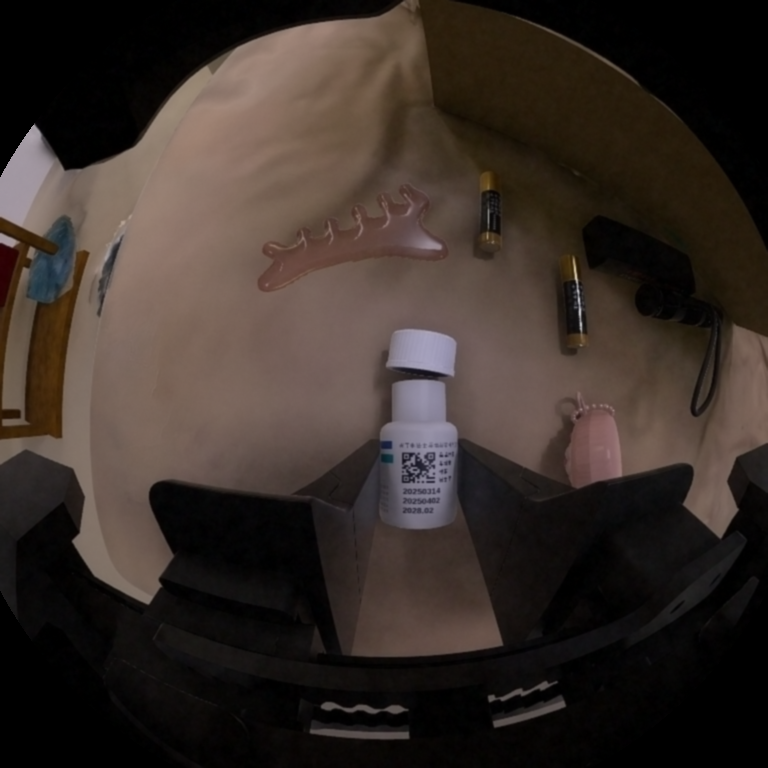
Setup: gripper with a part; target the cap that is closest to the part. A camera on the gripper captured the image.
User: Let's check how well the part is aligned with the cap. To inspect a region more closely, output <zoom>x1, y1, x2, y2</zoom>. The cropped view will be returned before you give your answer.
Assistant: <zoom>280, 290, 550, 560</zoom>
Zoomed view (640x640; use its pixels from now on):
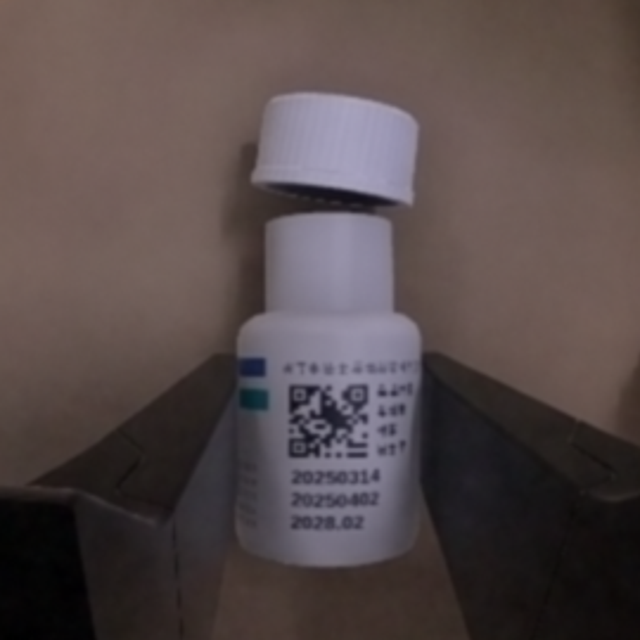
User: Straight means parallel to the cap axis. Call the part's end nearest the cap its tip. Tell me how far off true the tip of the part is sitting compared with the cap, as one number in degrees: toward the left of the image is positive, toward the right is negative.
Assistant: 9°
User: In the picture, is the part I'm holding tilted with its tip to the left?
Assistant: Yes
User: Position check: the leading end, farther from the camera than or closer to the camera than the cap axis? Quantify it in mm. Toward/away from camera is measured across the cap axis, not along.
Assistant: Can't tell exactly from this view: somewhere between 9.0 mm closer and 7.0 mm farther. I'd look again from closer, or from another side.
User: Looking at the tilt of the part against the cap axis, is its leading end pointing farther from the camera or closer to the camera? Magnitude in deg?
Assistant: Farther, 8 degrees
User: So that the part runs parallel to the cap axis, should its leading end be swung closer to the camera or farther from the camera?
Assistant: Closer
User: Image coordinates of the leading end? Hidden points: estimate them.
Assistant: [328, 225]
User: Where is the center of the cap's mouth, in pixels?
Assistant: [331, 195]
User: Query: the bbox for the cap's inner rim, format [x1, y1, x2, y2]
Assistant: [262, 183, 399, 206]
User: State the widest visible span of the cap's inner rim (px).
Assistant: 139 px
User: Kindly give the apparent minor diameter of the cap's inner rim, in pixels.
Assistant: 13 px
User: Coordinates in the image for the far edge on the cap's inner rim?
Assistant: [330, 201]
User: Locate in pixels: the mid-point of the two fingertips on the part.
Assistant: [312, 386]
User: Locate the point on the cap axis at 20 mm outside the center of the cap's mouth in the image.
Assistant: [312, 325]
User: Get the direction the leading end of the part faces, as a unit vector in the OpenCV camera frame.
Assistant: [0.01, -0.98, 0.19]
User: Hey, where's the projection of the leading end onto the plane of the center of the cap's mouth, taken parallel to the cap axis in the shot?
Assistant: [332, 195]
